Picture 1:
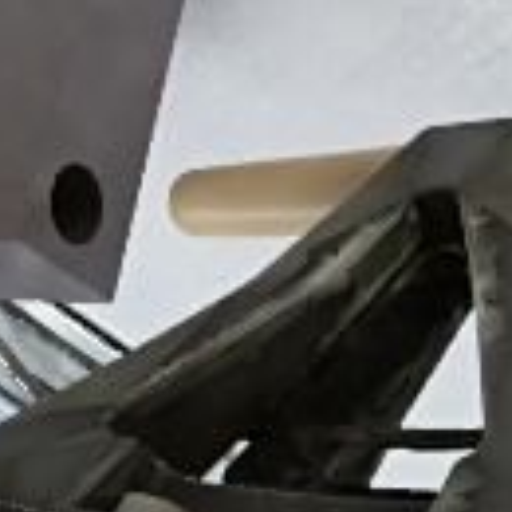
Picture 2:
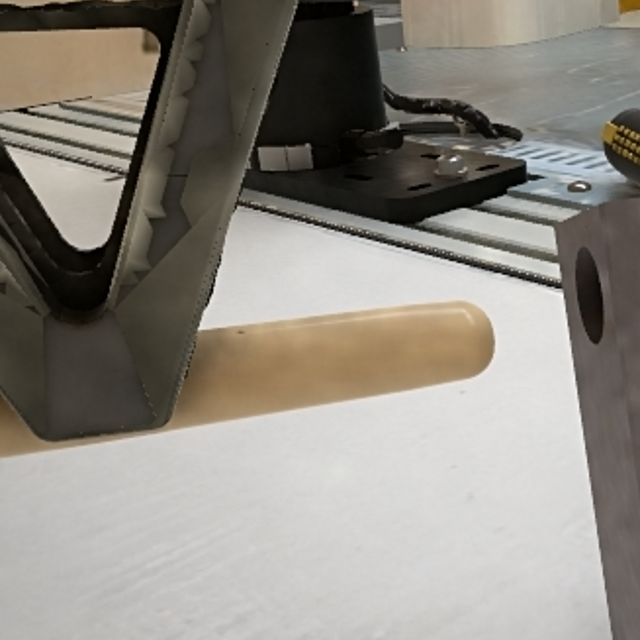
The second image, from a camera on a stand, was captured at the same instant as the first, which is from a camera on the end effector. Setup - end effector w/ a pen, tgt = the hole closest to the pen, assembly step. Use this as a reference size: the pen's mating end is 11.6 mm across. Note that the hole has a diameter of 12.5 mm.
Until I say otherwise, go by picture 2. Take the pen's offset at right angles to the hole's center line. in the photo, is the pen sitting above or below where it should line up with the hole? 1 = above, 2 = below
2

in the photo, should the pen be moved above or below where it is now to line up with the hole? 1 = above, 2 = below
1

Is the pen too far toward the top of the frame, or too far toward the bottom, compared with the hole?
Too far toward the bottom

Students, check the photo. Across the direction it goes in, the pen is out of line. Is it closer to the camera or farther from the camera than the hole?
Farther
